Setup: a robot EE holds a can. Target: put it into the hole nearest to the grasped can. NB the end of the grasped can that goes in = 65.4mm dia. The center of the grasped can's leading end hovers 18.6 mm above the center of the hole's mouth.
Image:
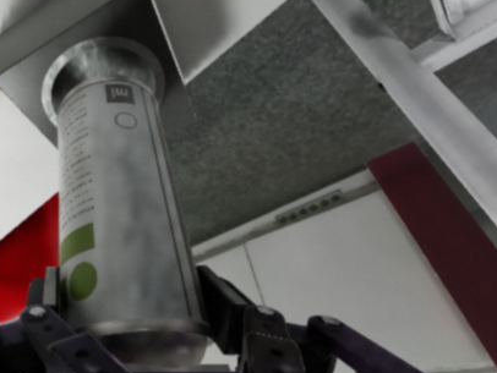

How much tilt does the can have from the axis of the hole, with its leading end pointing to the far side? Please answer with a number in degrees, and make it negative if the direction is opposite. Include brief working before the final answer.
If it were straight, the can would be seen about 42° from end-on
It's seen about 42° from end-on
Its back end leans 42 - 42 = 0°
Answer: 0

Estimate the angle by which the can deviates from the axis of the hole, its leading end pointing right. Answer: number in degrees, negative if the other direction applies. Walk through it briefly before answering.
Leading end at (106, 119)
50 mm back along its center line: (114, 179)
If it were straight, that would be at (114, 179)
The difference has a component of 0.7 px left
At about 1.76 px/mm, that's 0.7 / 1.76 = 0.4 mm
Its back end leans asin(0.4 / 50) = 0° that way
Answer: 0

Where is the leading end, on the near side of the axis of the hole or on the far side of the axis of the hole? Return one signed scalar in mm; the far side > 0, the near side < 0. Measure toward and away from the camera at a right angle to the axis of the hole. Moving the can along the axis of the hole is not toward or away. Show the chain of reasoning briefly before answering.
Leading end at (106, 119), hole at (102, 96)
Gap along the axis ≈ 18.6 mm
Pushed straight in, it lands at (104, 100)
Its miss has a component of 4.0 px to the far side
Scale that way ≈ 1.22 px/mm
Offset = 4.0 / 1.22 = 3.3 mm
Answer: +3.3
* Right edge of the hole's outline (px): (155, 87)
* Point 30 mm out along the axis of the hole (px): (106, 128)
